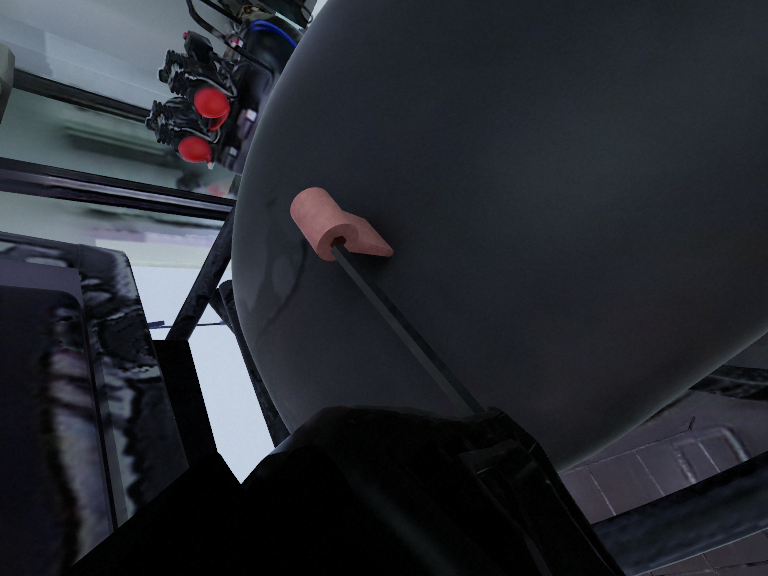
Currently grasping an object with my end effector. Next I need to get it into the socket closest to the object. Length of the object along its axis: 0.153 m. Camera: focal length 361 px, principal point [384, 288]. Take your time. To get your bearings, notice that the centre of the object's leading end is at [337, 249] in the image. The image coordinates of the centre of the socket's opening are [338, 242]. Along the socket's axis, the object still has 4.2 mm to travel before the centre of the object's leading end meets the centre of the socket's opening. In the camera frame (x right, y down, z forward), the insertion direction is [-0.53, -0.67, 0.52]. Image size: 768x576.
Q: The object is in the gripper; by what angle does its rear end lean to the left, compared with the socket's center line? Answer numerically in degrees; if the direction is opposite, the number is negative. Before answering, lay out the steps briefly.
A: Leading end at [337, 249]
50 mm back along its center line: [428, 359]
If it were straight, that would be at [422, 363]
The difference has a component of 7.3 px to the right
At about 3.68 px/mm, that's 7.3 / 3.68 = 2.0 mm
Its rear end leans asin(2.0 / 50) = 2° that way, so its leading end points to the left
So: -2

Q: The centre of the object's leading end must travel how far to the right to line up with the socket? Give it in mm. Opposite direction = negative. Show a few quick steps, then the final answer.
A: Leading end at [337, 249], socket at [338, 242]
Gap along the axis ≈ 4.2 mm
Pushed straight in, it lands at [332, 242]
Its miss has a component of 4.5 px to the left
Scale that way ≈ 2.85 px/mm
Offset = 4.5 / 2.85 = 1.6 mm
So: 1.6

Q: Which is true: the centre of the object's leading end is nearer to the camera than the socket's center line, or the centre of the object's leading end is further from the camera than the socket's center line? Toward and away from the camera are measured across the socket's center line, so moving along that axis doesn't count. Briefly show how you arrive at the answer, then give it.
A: Leading end at [337, 249], socket at [338, 242]
Gap along the axis ≈ 4.2 mm
Pushed straight in, it lands at [332, 242]
Its miss has a component of 4.5 px nearer to the camera
Scale that way ≈ 1.92 px/mm
Offset = 4.5 / 1.92 = 2.3 mm
So: Nearer

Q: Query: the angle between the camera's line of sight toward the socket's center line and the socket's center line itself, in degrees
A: 49 degrees

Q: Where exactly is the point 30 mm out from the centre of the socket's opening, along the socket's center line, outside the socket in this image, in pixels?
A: [382, 301]

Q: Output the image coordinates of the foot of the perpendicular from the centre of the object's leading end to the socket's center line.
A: [344, 250]
